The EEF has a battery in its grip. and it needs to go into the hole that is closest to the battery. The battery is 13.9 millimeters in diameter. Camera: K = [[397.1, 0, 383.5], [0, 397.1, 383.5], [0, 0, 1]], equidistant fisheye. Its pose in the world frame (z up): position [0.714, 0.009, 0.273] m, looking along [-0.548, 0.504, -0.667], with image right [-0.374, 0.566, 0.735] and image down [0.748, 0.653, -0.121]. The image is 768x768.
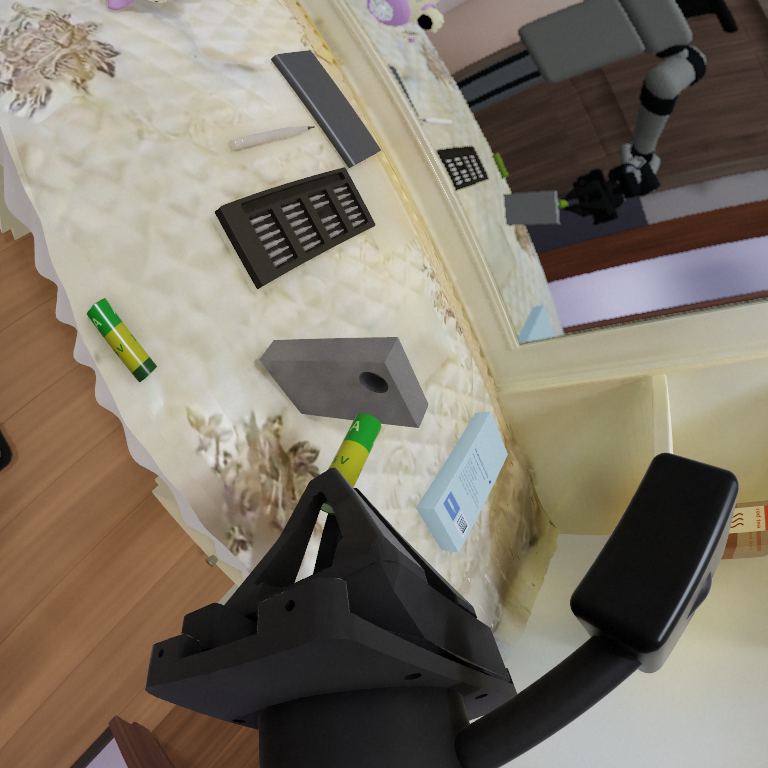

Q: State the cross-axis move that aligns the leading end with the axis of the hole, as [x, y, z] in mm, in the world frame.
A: [0.0, -4.0, -6.1]

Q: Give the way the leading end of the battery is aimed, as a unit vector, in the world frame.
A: [-0.99, 0.07, -0.09]

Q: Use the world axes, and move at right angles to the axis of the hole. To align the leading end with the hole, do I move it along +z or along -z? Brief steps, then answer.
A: Move right ≈ -6.8 mm, along [0.00, 0.80, 0.59]
Move farther from the camera ≈ 2.5 mm, along [0.00, 0.59, -0.80]
z: -6.8 × 0.59 + 2.5 × -0.8 = -6.0 mm
So: -z

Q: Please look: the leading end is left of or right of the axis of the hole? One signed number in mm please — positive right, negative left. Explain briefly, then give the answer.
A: Leading end at (369, 420), hole at (373, 382)
Gap along the axis ≈ 22.6 mm
Pushed straight in, it lands at (386, 386)
Its miss has a component of 13.0 px right
Scale that way ≈ 1.9 px/mm
Offset = 13.0 / 1.9 = 6.8 mm
So: 6.8

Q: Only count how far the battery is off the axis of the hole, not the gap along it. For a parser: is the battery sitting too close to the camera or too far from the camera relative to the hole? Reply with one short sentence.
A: It is too close to the camera.

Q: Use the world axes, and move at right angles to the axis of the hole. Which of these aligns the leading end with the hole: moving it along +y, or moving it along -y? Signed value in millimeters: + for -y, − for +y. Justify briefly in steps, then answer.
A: Move right ≈ -6.8 mm, along [0.00, 0.80, 0.59]
Move farther from the camera ≈ 2.5 mm, along [0.00, 0.59, -0.80]
y: -6.8 × 0.8 + 2.5 × 0.59 = -4.0 mm
So: 4.0

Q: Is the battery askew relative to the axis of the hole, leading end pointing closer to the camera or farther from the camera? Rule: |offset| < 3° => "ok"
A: Farther

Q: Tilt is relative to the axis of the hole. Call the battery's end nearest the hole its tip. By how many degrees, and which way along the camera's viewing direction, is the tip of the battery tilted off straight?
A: 6° away from the camera

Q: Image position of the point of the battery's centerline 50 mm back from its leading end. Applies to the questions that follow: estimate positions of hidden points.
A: (326, 506)

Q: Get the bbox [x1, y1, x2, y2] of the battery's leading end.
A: [356, 411, 382, 430]

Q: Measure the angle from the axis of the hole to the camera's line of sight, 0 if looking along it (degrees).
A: 57°

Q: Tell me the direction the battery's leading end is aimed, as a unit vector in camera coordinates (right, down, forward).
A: [0.35, -0.69, 0.64]

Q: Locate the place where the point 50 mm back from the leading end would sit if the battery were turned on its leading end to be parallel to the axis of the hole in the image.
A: (325, 509)

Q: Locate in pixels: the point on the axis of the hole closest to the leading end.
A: (356, 416)

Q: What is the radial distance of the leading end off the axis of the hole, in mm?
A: 7.3 mm
